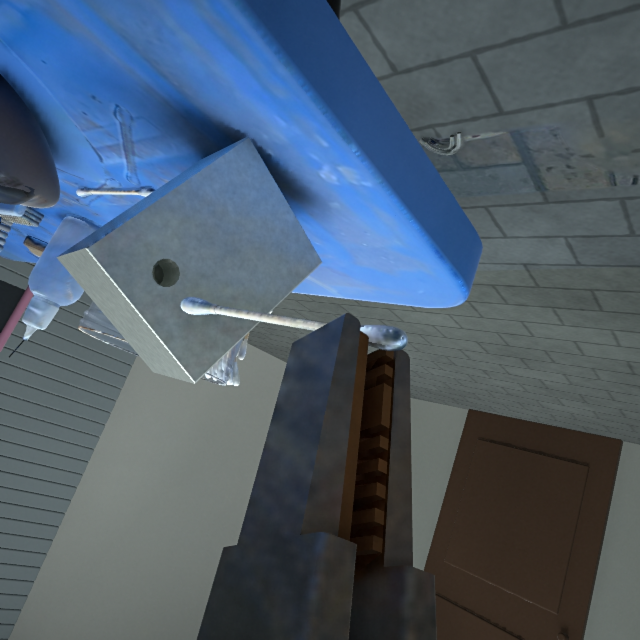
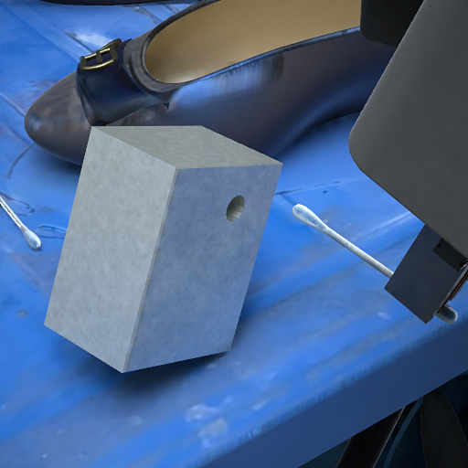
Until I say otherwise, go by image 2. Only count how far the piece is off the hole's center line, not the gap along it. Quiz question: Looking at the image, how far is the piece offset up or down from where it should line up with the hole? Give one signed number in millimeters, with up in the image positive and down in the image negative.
+8.2 mm
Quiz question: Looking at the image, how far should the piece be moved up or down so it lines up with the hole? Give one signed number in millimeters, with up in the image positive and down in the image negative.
-8.2 mm
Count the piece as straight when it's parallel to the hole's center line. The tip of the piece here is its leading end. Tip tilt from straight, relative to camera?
8.5° away from the camera.
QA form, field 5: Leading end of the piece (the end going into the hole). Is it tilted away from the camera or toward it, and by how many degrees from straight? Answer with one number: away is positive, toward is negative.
8.5°
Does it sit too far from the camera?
No.
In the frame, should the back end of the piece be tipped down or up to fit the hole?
up
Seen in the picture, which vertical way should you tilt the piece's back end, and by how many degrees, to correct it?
Up, 7.0°
